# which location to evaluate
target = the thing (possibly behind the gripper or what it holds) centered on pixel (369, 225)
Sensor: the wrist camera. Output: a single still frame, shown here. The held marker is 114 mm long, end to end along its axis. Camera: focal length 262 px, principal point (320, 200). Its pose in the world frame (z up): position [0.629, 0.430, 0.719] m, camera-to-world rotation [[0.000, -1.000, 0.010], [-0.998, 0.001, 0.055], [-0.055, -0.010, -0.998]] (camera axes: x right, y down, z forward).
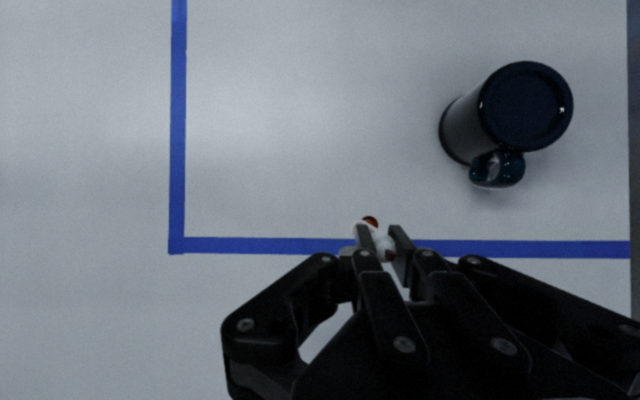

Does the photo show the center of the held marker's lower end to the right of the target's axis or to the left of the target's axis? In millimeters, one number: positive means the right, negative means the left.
-9.6
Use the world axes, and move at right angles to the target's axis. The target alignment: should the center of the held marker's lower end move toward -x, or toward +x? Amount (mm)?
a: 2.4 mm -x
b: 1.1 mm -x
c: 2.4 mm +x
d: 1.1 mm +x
c
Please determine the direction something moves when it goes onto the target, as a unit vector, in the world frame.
[0.00, 0.00, -1.00]
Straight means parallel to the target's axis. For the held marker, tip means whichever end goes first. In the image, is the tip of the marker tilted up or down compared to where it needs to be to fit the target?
up
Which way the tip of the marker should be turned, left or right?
It should be turned to the right.
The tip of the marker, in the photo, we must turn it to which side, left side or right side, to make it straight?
right
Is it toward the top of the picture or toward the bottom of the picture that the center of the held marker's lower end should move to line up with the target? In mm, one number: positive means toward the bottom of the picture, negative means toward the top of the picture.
-2.4
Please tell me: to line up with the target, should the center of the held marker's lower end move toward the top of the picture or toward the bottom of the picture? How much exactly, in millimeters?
Up, 2.4 mm
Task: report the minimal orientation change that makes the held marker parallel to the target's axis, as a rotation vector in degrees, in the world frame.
[-3, 2, 0]
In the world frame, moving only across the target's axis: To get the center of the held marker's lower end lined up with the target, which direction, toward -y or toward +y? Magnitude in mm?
-y, 9.6 mm
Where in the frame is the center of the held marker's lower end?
(359, 228)
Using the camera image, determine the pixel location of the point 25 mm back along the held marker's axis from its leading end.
(364, 232)
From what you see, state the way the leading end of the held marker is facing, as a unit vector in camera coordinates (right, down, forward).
[0.01, -0.02, 1.00]
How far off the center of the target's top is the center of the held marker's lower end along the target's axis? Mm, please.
Can't tell exactly when looking along the axis: probably 0 to 11 mm. A side view would help.
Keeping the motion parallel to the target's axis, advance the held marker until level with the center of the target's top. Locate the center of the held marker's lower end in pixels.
(359, 228)
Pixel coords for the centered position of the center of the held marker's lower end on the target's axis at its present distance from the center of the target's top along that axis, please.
(370, 226)
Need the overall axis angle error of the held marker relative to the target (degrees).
3 deg
